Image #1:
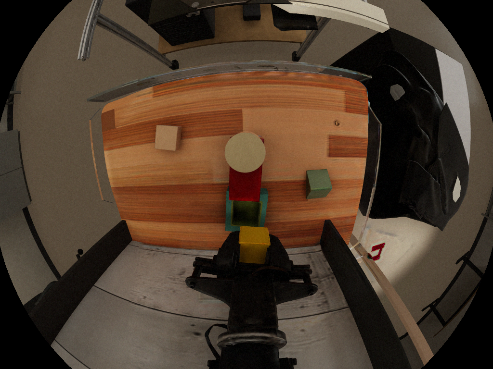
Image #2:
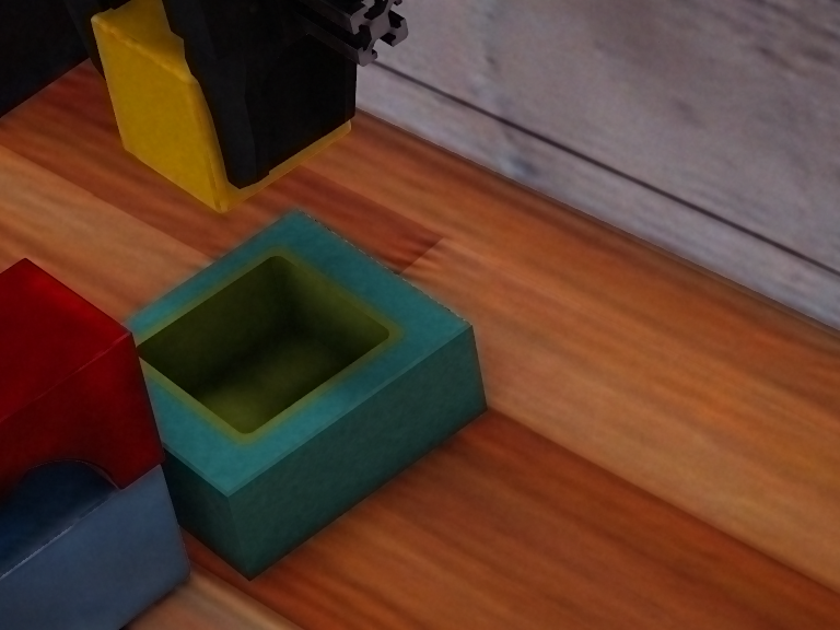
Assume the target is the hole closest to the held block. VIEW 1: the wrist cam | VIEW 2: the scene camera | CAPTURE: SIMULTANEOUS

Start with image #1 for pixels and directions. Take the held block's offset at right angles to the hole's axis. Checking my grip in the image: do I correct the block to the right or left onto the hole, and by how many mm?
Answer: Left, 8.5 mm

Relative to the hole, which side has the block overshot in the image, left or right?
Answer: Right

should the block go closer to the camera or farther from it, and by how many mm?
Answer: closer to the camera, 10.6 mm

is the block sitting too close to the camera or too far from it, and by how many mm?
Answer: too far from the camera, 10.6 mm

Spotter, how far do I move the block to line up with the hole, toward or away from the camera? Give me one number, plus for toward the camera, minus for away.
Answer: +10.6 mm
